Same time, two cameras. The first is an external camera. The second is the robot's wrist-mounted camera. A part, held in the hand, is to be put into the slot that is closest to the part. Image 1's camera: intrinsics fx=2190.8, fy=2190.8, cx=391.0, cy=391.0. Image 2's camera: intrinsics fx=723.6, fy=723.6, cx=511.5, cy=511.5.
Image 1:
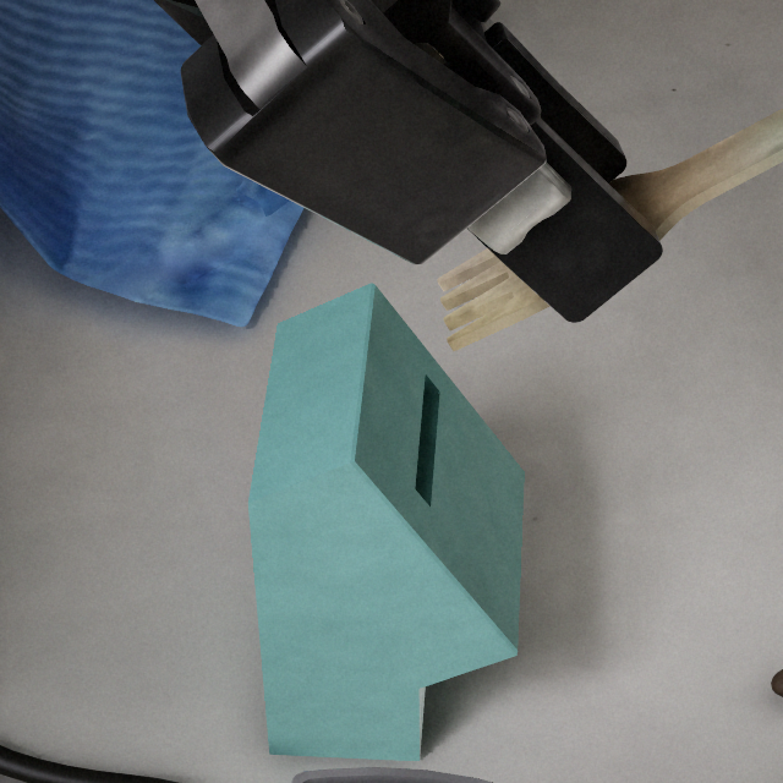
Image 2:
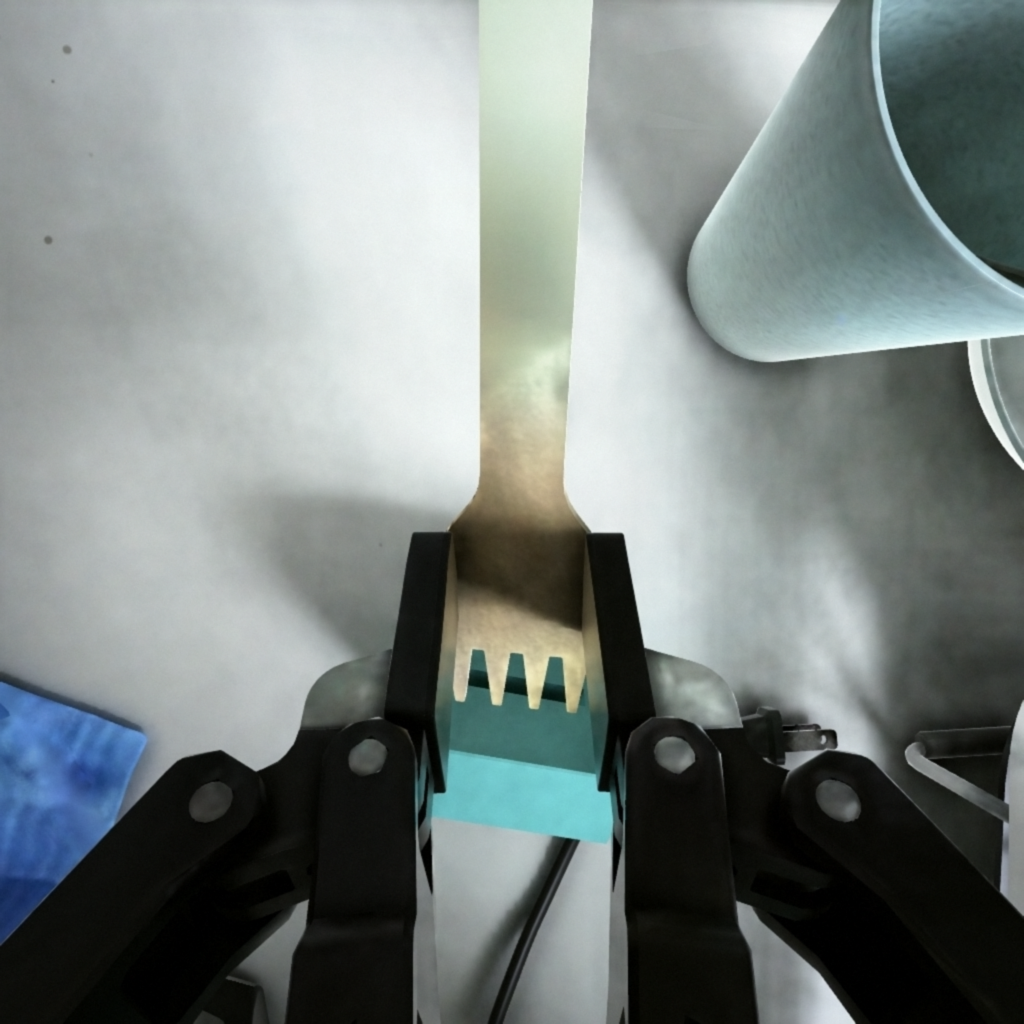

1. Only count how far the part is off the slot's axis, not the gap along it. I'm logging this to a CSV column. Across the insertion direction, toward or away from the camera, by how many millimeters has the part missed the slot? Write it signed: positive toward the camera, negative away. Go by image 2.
22.5
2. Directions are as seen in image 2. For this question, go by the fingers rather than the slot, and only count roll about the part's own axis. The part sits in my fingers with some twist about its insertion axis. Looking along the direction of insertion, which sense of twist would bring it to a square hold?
Counterclockwise
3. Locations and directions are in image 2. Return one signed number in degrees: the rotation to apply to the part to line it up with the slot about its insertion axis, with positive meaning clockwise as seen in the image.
-7
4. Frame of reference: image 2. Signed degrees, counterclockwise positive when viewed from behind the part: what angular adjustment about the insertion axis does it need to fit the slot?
+7
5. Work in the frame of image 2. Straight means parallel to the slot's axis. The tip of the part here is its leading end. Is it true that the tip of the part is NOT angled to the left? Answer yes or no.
yes
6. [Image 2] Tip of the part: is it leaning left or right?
Right.
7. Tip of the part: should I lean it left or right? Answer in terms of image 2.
Left.
